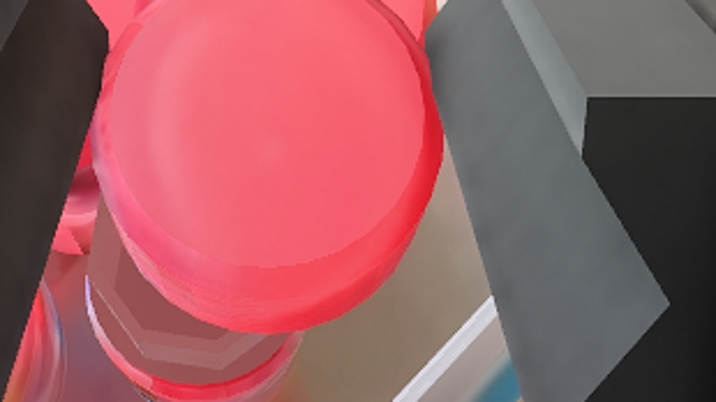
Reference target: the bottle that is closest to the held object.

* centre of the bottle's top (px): (193, 247)
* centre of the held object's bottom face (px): (266, 179)
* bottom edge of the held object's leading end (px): (267, 334)
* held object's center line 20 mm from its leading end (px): (266, 111)
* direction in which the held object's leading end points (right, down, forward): [0.02, 0.24, 0.97]
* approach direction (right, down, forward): [0.00, 0.20, 0.98]
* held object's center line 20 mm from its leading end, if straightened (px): (271, 121)
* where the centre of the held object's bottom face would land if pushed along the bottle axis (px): (262, 228)
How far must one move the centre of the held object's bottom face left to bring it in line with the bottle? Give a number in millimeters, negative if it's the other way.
7.4
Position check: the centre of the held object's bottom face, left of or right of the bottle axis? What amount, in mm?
right, 7.4 mm
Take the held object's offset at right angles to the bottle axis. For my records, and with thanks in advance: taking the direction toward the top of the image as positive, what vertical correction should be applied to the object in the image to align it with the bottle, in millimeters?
-2.1 mm
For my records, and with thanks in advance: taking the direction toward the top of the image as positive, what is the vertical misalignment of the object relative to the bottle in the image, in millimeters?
+2.1 mm
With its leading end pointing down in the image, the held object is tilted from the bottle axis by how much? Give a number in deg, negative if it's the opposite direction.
3
